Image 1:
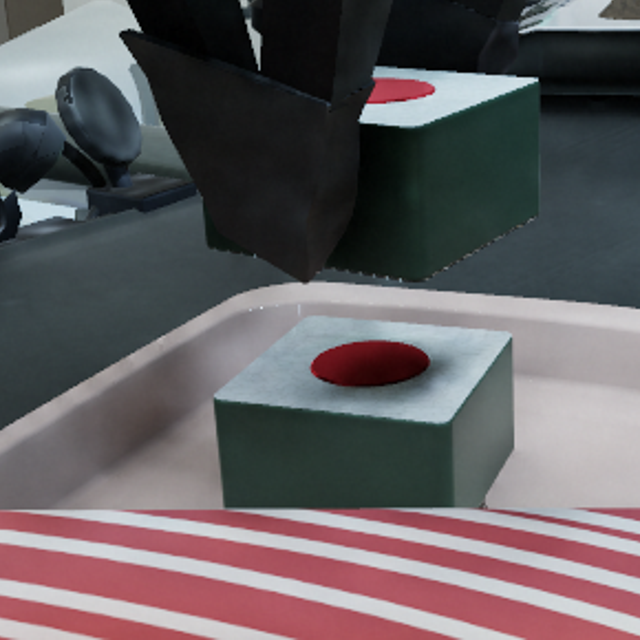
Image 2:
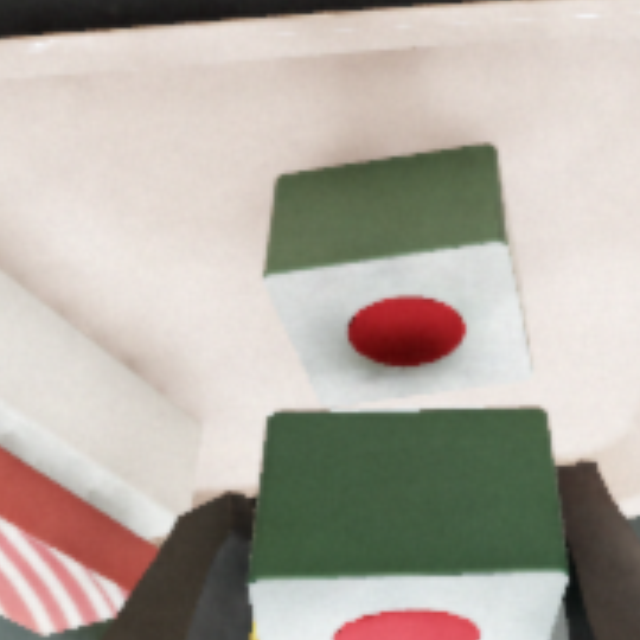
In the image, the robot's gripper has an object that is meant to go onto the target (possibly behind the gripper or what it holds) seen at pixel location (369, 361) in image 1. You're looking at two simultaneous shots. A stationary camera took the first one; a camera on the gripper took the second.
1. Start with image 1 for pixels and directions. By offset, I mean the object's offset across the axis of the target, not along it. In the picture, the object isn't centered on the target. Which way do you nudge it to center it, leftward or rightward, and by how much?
Leftward, 2 mm

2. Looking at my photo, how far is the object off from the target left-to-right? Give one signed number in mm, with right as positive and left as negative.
+2 mm

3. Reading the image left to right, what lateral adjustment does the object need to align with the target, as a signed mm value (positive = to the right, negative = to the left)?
-2 mm

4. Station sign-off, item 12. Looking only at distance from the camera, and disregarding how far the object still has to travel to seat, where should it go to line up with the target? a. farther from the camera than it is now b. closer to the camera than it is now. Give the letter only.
a
